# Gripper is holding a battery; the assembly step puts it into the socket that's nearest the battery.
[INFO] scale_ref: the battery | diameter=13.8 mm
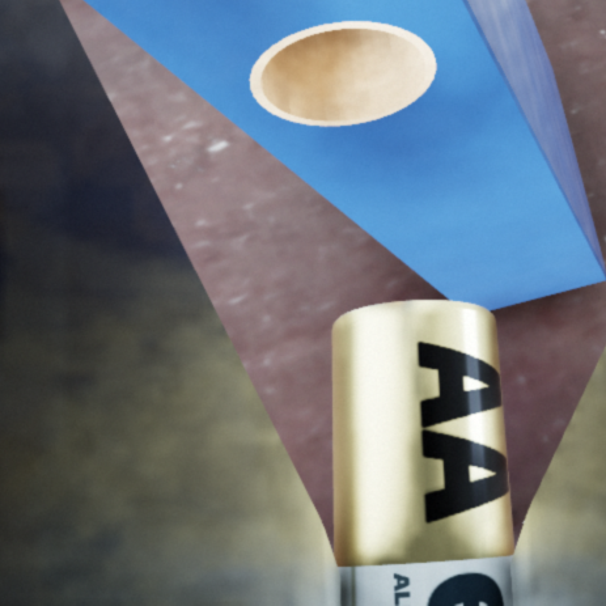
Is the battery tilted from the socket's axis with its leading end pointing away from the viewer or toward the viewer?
toward

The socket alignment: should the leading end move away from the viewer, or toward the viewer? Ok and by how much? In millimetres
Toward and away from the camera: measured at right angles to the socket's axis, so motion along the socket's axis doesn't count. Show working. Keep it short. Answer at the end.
Leading end at x=413, y=318, socket at x=344, y=78
Gap along the axis ≈ 23.7 mm
Pushed straight in, it lands at x=376, y=83
Its miss has a component of 9.2 px away from the viewer
Scale that way ≈ 5.73 px/mm
Offset = 9.2 / 5.73 = 1.6 mm
Answer: toward, 1.6 mm

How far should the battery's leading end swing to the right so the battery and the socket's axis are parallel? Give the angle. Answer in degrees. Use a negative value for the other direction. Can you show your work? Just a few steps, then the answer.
Leading end at x=413, y=318
20 mm back along its center line: x=425, y=577
If it were straight, that would be at x=455, y=574
The difference has a component of 29.4 px to the left
At about 13.31 px/mm, that's 29.4 / 13.31 = 2.2 mm
Its tail end leans asin(2.2 / 20) = 6° that way, so its leading end points to the right
Answer: -6
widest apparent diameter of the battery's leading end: 163 px
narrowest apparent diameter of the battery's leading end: 39 px
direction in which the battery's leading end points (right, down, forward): [-0.06, -0.93, 0.37]
